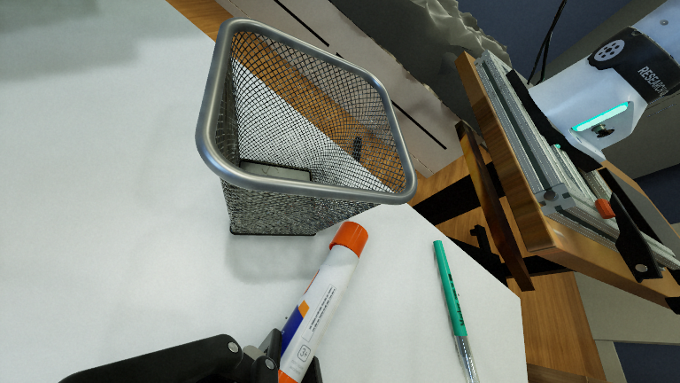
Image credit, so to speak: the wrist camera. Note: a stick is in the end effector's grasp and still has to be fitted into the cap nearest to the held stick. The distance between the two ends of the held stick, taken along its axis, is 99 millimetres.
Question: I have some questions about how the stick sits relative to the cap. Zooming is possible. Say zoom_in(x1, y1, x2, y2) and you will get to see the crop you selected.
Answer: zoom_in(240, 203, 420, 383)
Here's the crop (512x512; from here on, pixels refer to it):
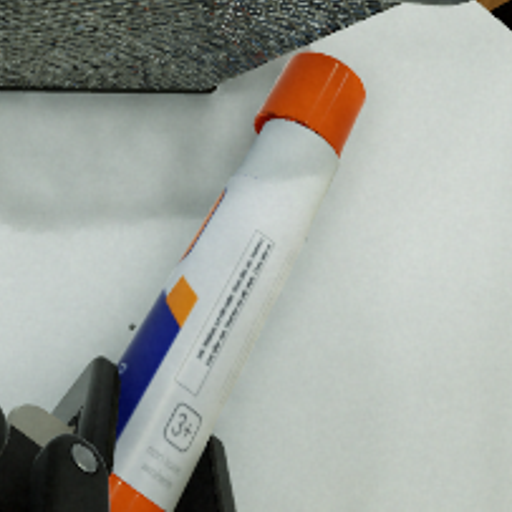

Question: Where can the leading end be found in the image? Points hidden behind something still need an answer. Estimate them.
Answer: (300, 147)

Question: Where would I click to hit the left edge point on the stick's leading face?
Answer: (264, 125)

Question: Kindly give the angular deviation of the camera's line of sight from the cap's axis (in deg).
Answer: 64

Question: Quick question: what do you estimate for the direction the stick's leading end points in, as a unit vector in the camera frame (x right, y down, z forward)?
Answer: [0.46, -0.62, 0.63]

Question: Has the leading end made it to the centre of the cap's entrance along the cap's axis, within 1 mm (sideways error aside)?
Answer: Yes

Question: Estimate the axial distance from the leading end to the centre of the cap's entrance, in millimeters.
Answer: 0.6

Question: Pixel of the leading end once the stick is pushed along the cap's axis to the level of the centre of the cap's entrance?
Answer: (301, 145)

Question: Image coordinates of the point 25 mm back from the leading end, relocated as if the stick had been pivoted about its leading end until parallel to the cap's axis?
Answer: (261, 224)

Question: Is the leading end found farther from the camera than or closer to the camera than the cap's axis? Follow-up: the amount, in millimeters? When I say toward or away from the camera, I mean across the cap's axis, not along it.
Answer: 0.6 mm closer

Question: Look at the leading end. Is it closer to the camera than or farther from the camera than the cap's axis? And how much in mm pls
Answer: 0.6 mm closer
